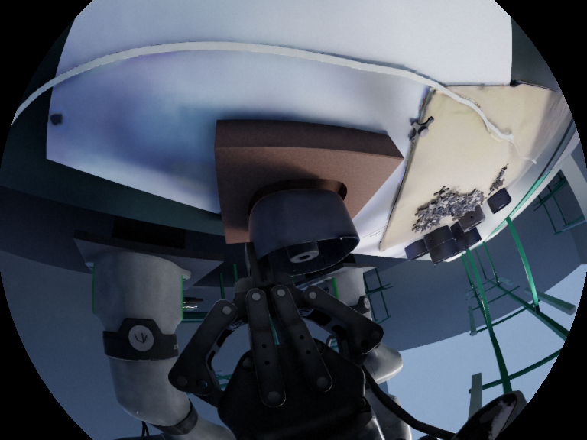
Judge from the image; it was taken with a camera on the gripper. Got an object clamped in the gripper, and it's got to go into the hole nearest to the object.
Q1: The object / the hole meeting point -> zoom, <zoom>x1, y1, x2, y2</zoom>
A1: <zoom>210, 110, 390, 290</zoom>
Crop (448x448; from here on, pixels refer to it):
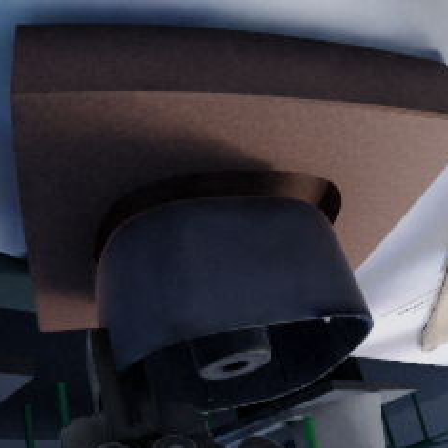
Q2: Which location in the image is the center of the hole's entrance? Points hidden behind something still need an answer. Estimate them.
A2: [215, 248]
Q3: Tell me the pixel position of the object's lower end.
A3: [207, 261]
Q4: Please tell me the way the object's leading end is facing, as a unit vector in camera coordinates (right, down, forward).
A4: [-0.22, -0.85, 0.47]
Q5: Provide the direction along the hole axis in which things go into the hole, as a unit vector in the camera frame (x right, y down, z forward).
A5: [-0.20, -0.87, 0.45]
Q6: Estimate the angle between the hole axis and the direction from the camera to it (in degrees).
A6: 61
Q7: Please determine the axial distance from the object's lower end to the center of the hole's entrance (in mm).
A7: 4.1
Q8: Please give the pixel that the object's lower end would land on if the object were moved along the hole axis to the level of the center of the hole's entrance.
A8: [204, 251]
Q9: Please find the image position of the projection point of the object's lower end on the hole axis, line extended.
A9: [217, 258]
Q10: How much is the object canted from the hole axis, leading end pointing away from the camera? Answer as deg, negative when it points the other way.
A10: +1
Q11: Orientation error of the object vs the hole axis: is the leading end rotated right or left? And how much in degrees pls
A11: 1° left
